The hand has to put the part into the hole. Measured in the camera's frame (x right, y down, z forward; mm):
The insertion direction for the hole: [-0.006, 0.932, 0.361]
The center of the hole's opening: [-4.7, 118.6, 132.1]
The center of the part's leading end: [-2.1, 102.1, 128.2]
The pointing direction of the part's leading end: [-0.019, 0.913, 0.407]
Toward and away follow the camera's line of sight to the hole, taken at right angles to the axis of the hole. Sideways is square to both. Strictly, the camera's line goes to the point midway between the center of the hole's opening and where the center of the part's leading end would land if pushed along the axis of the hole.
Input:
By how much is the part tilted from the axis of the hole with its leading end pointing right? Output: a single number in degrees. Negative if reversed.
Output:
-1
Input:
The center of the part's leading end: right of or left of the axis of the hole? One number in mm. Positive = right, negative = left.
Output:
2.6
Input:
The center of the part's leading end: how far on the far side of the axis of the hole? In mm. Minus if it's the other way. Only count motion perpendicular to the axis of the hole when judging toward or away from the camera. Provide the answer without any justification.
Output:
2.3
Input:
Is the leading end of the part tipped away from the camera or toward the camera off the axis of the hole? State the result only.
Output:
Away
